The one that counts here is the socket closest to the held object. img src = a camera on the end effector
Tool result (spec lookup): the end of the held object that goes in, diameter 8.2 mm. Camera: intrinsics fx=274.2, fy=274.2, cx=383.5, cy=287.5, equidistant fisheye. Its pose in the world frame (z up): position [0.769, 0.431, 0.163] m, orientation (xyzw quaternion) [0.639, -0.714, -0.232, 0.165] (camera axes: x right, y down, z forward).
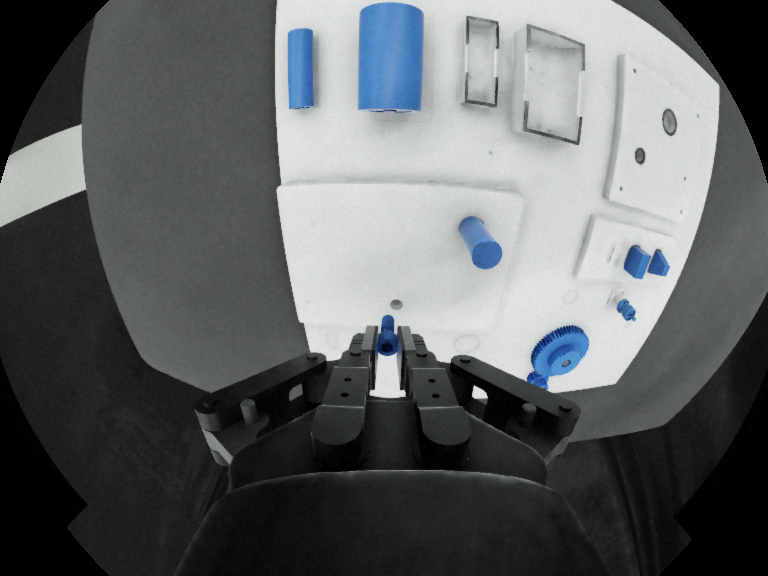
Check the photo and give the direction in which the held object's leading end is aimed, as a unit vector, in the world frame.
[-0.10, 0.04, -0.99]

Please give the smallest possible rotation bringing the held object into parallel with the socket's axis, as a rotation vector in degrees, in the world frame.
[-3, -6, 0]

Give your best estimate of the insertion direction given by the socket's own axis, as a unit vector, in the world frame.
[0.00, 0.00, -1.00]

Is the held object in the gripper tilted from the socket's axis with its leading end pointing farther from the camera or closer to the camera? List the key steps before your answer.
If it were straight, the held object would be seen about 40° from end-on
It's seen about 34° from end-on
Its rear end leans 40 - 34 = 6° closer to the camera, so its leading end points farther from the camera
So: Farther

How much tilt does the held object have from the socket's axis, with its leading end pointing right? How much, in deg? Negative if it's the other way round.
-2

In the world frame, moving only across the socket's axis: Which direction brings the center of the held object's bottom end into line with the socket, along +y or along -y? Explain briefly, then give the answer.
Move right ≈ 5.2 mm, along [-0.16, -0.99, 0.00]
Move farther from the camera ≈ -0.2 mm, along [-0.99, 0.16, 0.00]
y: 5.2 × -0.99 + -0.2 × 0.16 = -5.2 mm
So: -y
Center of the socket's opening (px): [396, 304]
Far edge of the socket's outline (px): [396, 310]
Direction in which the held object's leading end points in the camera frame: [0.03, -0.45, 0.89]
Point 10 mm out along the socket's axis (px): [396, 313]
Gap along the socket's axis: 16.8 mm
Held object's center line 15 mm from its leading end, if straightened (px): [386, 335]
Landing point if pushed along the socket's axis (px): [389, 304]
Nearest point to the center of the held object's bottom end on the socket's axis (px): [395, 320]
